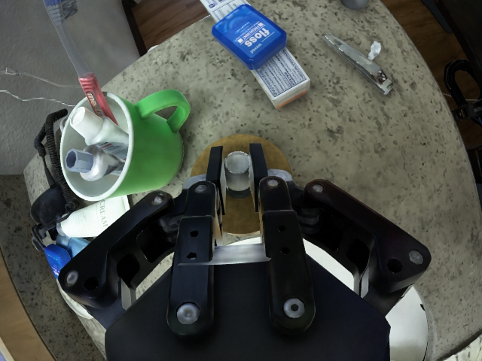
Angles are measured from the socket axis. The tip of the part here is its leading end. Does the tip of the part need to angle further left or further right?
Further right
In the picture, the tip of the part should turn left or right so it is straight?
right
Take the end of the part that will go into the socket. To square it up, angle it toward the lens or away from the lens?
Away from the lens
